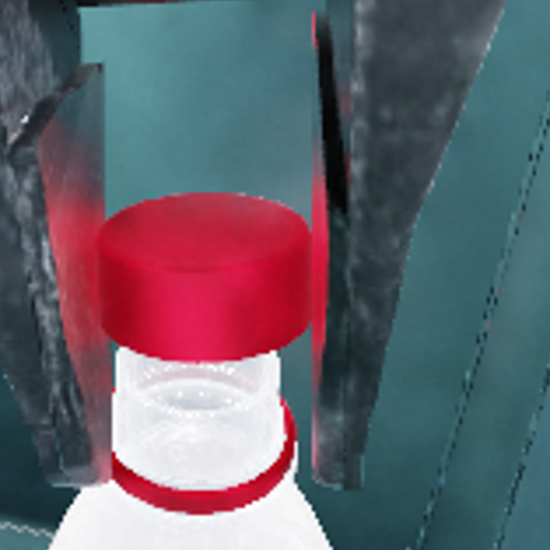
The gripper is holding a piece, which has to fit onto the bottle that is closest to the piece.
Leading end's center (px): (204, 309)
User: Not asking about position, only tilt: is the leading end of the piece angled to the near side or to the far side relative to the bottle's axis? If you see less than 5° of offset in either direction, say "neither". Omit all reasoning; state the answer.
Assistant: Near side
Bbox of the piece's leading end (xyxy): [98, 265, 312, 364]
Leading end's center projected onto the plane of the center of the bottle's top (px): (203, 350)
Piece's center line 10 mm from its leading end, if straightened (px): (206, 253)
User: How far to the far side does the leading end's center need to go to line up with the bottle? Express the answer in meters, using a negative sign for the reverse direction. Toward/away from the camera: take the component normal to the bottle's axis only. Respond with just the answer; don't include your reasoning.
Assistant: -0.003
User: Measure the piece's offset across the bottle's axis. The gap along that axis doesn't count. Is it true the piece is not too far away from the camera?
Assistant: No
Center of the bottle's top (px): (197, 360)
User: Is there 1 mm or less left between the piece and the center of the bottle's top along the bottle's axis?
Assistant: No
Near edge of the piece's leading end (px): (202, 365)
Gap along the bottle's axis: 0.008 m
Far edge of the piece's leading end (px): (206, 264)
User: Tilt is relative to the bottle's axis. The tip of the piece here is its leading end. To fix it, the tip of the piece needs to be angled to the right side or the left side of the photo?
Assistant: It needs to be angled to the left side.
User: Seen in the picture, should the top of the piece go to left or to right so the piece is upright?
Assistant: right
